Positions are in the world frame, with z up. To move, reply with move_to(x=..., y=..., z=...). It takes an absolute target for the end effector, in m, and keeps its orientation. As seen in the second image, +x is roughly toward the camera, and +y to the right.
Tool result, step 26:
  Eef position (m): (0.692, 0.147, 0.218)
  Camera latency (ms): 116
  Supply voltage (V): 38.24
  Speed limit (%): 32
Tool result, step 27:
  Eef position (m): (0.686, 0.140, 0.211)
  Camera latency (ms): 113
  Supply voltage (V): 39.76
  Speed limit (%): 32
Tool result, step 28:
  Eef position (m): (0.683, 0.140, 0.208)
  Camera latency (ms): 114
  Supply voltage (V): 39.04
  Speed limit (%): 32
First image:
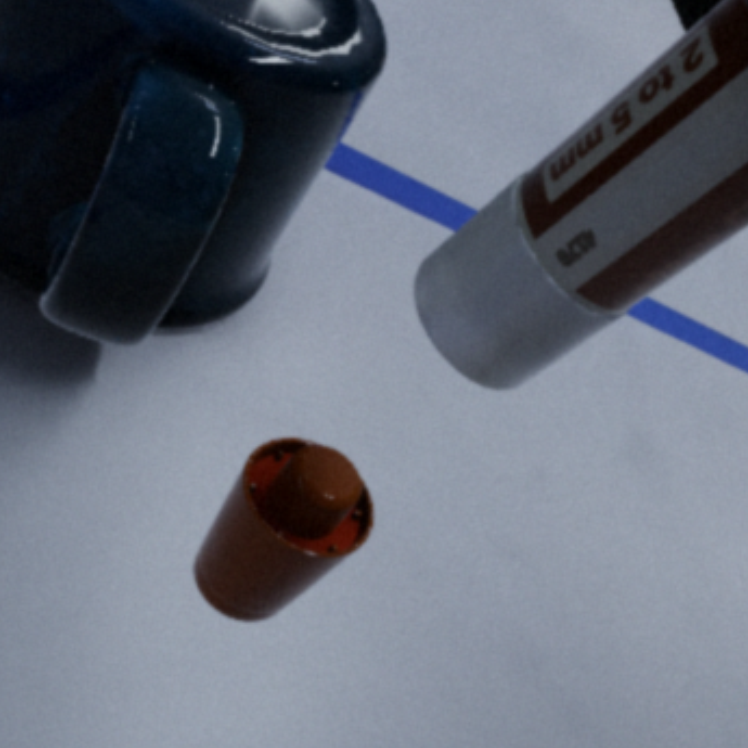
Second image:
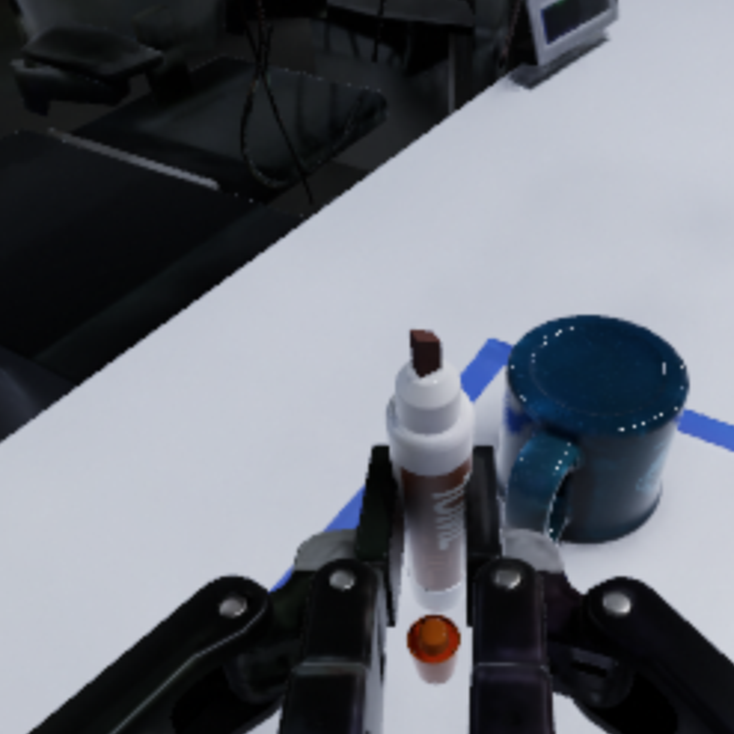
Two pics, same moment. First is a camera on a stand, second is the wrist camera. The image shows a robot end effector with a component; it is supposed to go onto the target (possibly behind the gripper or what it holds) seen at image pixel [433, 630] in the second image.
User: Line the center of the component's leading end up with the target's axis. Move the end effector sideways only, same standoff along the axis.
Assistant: move_to(x=0.682, y=0.137, z=0.208)
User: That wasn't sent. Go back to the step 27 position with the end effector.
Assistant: move_to(x=0.686, y=0.140, z=0.211)
